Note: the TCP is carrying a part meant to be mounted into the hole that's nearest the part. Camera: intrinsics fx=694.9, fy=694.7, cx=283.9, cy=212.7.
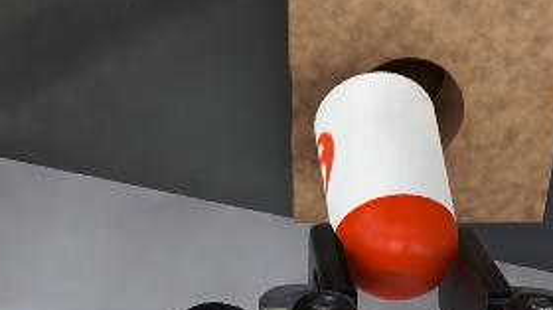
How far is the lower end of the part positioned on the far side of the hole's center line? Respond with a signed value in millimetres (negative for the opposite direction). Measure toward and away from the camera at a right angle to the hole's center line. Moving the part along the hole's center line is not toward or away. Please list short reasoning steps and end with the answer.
Leading end at (373, 117), hole at (405, 114)
Gap along the axis ≈ 9.4 mm
Pushed straight in, it lands at (370, 105)
Its miss has a component of 17.1 px nearer to the camera
Scale that way ≈ 3.14 px/mm
Offset = 17.1 / 3.14 = 5.4 mm
Final answer: -5.4
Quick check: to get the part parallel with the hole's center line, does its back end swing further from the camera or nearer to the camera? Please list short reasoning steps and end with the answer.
If it were straight, the part would be seen about 23° from end-on
It's seen about 38° from end-on
Its back end leans 38 - 23 = 15° further from the camera, so its leading end points nearer to the camera
Final answer: nearer
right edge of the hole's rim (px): (463, 99)
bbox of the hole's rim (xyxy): [346, 57, 464, 166]
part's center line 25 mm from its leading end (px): (383, 177)
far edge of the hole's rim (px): (416, 164)
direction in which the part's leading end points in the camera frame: [-0.02, -0.71, 0.70]
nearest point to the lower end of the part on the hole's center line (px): (408, 127)
